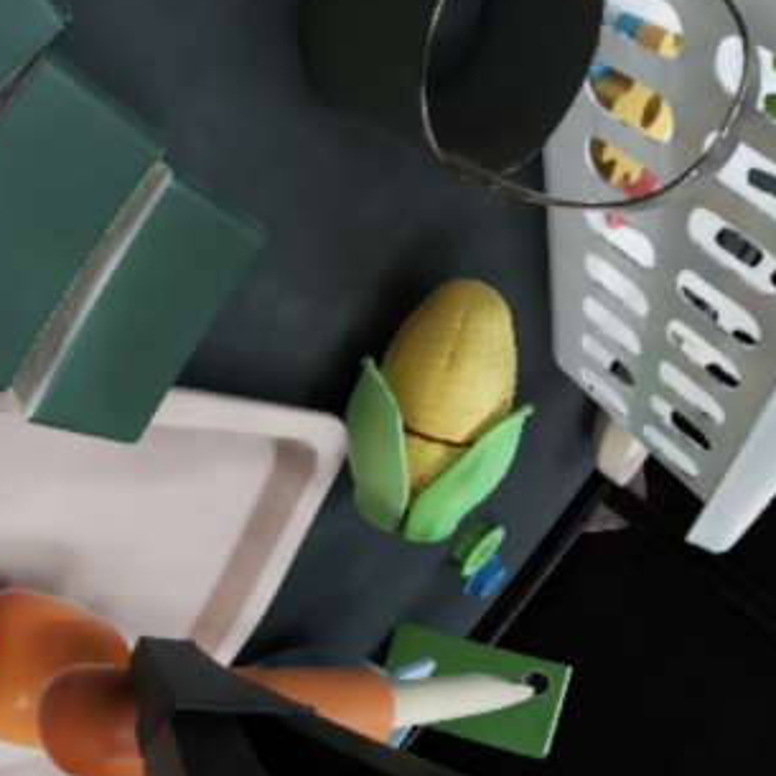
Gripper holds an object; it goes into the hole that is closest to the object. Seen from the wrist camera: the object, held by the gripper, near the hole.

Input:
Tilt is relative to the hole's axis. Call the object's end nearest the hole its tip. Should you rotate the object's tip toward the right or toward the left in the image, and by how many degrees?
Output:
Toward the left, 22°

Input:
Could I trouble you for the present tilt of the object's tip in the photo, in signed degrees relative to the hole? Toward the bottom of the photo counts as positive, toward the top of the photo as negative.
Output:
-4°

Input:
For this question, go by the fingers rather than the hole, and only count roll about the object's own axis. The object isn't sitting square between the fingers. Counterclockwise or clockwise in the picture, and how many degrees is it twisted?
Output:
Counterclockwise, 20°

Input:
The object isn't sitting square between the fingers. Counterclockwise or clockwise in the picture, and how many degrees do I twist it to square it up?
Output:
Clockwise, 20°

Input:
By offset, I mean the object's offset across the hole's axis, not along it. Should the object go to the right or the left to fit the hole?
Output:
It should go to the left.
